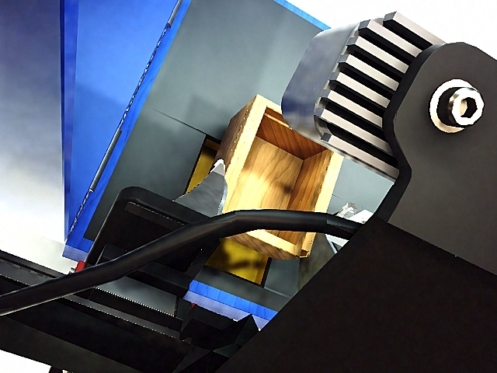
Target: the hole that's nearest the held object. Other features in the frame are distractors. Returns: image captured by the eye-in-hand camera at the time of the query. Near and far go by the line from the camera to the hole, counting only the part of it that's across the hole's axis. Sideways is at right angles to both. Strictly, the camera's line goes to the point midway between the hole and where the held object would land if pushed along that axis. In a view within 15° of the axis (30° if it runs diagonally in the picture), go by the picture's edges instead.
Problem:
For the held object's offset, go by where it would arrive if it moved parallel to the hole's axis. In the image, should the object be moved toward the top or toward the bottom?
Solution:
Bottom
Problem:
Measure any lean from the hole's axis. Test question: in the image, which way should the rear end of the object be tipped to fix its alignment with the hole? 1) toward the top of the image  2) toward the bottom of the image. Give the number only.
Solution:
1
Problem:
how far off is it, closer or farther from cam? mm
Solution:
farther, 13 mm
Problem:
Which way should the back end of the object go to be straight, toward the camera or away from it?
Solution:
Away from the camera, by 4°.
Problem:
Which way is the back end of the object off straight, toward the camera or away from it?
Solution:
Toward the camera, by 4°.
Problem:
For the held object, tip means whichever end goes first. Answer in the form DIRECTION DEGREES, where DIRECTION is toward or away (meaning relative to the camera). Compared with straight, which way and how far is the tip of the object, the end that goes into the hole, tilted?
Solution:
away 4
